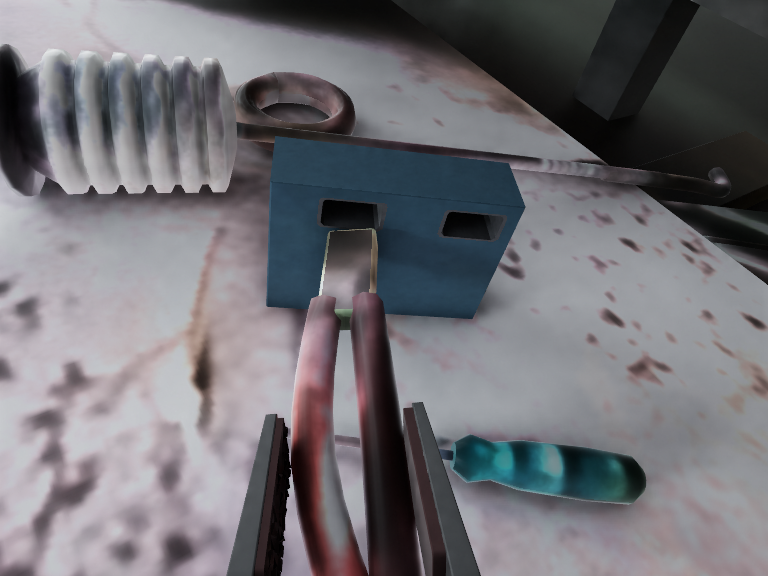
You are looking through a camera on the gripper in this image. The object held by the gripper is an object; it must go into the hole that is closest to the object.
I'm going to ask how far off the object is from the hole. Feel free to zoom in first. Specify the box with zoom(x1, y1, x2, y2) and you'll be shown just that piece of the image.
zoom(260, 140, 530, 410)
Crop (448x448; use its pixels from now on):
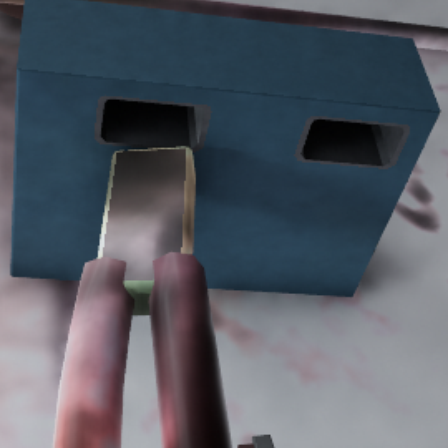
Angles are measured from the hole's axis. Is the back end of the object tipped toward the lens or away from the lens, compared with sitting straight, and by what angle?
Toward the lens, 5°
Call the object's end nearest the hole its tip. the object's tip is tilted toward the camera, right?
no
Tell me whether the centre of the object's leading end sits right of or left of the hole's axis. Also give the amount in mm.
Left, 1 mm
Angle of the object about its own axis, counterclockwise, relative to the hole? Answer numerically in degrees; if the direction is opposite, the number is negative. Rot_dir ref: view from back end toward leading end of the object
15
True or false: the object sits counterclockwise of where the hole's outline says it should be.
True.
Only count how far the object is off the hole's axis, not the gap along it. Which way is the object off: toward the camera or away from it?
Away from the camera, 11 mm.
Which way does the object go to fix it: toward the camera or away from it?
Toward the camera, 11 mm.
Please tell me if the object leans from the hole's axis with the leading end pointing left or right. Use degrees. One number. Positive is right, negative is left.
1
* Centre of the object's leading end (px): (151, 162)
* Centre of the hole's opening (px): (152, 124)
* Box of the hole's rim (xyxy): [99, 98, 206, 149]
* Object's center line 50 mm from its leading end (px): (155, 293)
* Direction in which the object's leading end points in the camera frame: [-0.06, -0.69, 0.72]
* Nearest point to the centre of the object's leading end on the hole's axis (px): (152, 131)
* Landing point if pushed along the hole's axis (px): (151, 155)
